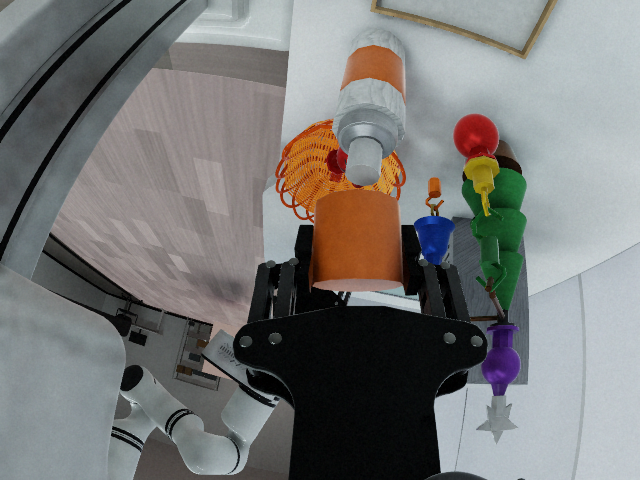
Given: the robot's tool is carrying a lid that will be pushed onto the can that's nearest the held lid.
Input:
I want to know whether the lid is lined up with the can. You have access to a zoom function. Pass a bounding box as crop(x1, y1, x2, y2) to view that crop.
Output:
crop(250, 150, 430, 330)
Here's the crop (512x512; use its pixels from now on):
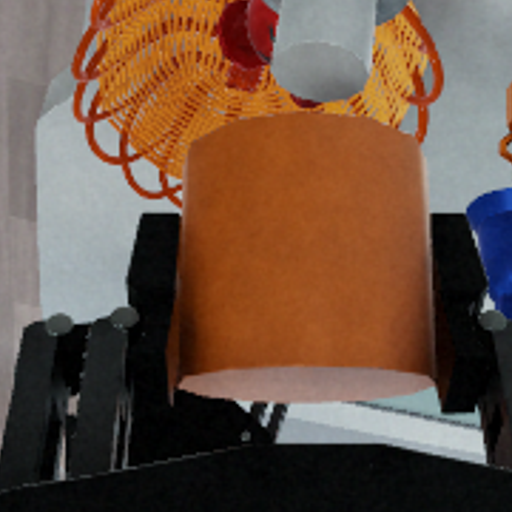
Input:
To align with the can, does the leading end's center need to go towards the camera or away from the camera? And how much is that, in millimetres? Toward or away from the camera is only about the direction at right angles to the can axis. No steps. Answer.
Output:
3.5 mm towards
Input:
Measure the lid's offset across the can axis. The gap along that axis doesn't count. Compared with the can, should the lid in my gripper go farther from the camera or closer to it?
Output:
It should go closer to the camera.
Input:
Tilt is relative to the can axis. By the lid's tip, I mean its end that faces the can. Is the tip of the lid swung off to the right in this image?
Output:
No.
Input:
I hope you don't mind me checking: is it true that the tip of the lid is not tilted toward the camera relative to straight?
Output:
No
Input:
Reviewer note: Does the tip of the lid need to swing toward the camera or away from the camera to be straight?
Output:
The tip needs to swing 10° away from the camera.
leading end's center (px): (304, 162)
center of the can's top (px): (319, 73)
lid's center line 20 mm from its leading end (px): (306, 271)
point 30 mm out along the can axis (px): (299, 215)
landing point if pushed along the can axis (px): (315, 84)
